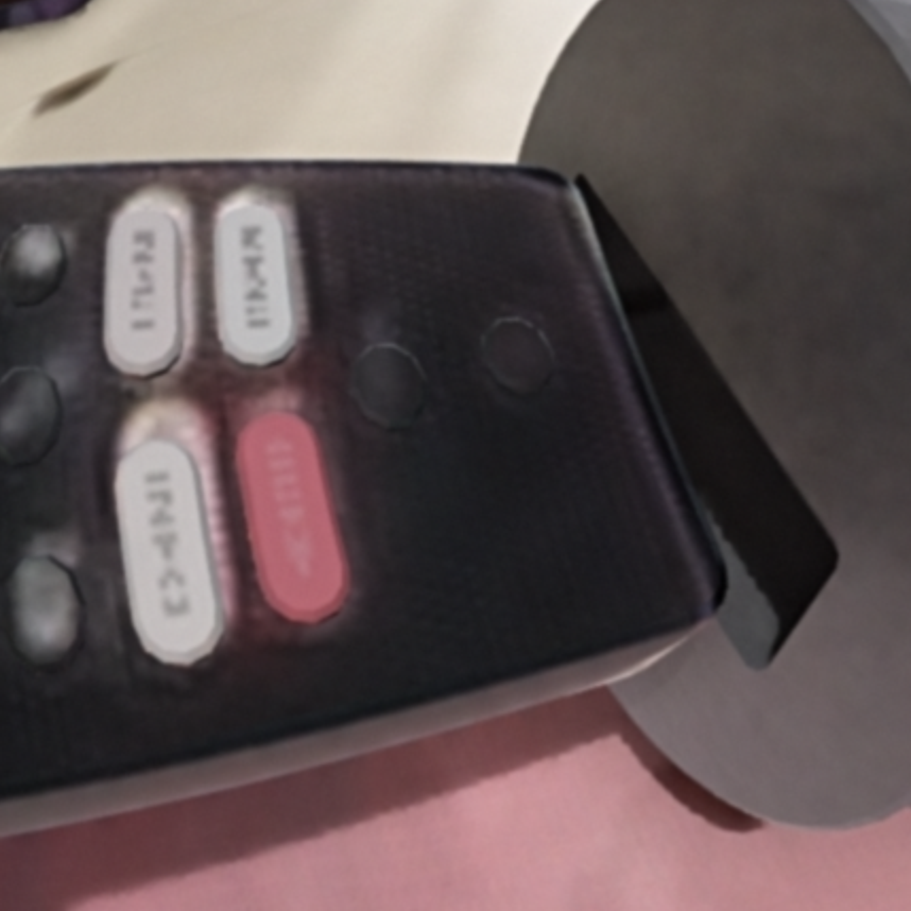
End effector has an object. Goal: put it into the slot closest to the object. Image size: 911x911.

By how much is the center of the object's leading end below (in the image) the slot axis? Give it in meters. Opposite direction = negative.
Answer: -0.001
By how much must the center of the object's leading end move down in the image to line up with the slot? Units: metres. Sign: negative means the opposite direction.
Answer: +0.001
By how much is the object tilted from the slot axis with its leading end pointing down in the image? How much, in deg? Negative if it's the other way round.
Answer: +2
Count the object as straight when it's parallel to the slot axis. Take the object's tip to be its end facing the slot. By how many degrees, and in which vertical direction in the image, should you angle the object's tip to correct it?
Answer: 2° up
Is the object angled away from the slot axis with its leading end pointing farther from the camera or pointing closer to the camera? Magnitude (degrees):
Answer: 1 deg farther
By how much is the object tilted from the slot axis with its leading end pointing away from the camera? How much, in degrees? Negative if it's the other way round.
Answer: +1
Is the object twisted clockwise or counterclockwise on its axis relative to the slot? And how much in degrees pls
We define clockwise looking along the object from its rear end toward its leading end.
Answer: 13 deg clockwise
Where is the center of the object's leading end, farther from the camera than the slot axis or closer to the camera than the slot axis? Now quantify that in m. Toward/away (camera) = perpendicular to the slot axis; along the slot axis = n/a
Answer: 0.000 m
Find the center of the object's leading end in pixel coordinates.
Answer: (616, 403)
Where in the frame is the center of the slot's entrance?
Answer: (653, 403)
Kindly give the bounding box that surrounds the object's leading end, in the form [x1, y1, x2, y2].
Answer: [536, 181, 735, 632]
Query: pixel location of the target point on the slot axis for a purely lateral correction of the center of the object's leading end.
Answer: (618, 409)
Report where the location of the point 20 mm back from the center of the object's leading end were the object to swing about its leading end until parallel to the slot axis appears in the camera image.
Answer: (393, 440)
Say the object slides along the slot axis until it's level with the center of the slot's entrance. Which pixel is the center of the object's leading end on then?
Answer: (651, 397)
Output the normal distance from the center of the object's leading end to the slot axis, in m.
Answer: 0.001
